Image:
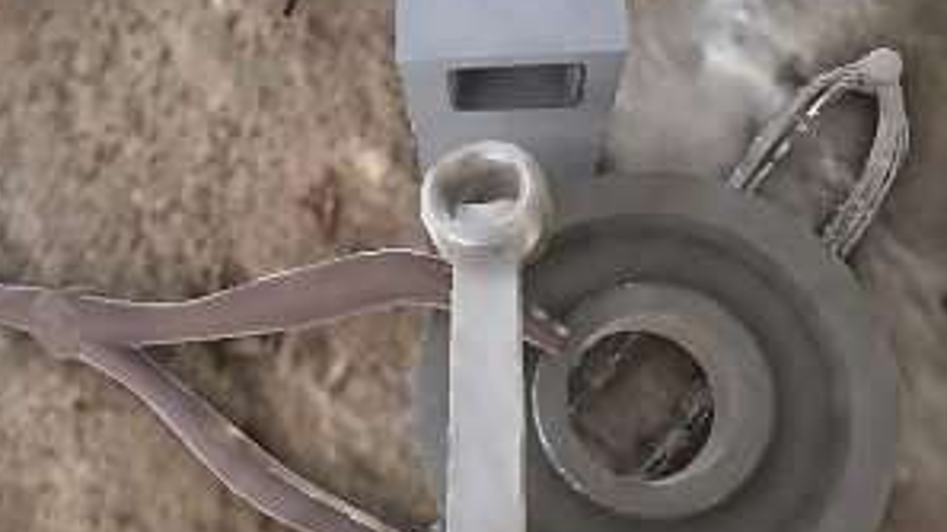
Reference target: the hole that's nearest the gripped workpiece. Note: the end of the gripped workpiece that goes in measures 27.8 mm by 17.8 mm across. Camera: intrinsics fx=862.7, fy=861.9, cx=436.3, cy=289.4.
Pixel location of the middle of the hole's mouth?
(515, 88)

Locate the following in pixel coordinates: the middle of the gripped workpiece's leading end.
(486, 159)

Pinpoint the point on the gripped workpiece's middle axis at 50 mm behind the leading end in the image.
(490, 357)

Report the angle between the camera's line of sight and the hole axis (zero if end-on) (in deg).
62°

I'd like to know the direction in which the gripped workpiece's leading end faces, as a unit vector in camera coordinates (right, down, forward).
[0.01, -0.88, 0.47]

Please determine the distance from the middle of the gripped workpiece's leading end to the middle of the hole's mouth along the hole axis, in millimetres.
20.3 mm

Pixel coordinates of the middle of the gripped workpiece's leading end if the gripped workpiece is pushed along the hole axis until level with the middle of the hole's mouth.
(484, 80)

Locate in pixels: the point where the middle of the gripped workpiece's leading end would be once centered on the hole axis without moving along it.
(518, 166)

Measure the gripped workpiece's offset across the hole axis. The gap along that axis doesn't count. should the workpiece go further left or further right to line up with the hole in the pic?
further right

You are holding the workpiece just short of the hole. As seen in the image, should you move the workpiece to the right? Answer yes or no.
Yes

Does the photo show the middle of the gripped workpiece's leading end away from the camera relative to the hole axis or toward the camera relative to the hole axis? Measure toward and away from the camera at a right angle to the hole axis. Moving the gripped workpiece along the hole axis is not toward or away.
Toward

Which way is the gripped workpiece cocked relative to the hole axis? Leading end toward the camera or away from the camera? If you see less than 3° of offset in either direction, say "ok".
Away

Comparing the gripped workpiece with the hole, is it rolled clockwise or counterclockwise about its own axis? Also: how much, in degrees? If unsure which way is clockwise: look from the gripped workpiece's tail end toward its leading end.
Counterclockwise, 9°

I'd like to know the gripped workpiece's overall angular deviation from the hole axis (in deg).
13°
